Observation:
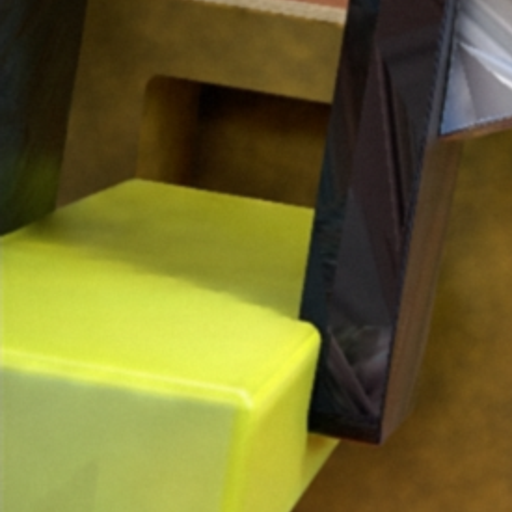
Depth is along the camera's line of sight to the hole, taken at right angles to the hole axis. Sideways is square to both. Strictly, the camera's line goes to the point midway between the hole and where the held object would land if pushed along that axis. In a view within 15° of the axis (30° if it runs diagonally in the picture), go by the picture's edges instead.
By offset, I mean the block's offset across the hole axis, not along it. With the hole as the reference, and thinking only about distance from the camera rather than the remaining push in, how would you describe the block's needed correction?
Closer to the camera

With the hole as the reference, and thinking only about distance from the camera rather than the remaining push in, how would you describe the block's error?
Further from the camera than the target

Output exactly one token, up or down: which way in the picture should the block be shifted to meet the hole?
up

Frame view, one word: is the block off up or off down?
down

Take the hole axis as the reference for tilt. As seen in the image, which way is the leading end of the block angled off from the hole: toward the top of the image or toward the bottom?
top

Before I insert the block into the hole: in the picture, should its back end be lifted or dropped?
Lifted

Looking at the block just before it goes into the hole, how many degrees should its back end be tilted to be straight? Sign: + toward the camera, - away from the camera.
-5°

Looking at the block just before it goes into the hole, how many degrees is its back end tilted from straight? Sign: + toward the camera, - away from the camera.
+5°
